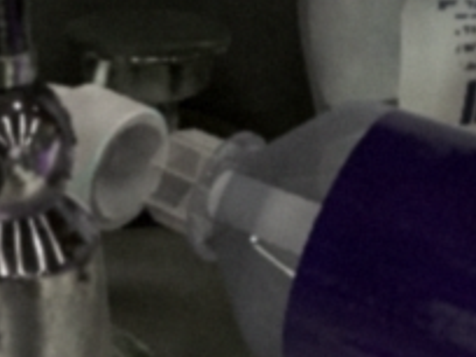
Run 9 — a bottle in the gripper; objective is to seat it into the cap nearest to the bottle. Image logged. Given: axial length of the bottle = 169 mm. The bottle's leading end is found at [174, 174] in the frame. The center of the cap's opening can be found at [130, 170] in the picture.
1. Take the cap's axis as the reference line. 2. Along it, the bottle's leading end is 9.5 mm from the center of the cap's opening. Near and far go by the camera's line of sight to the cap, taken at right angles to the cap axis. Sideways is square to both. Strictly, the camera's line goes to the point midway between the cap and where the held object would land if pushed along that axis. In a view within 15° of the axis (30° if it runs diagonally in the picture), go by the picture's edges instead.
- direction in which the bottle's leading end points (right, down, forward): [-0.86, -0.23, 0.46]
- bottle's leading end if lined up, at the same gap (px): [169, 189]
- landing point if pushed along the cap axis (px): [135, 156]
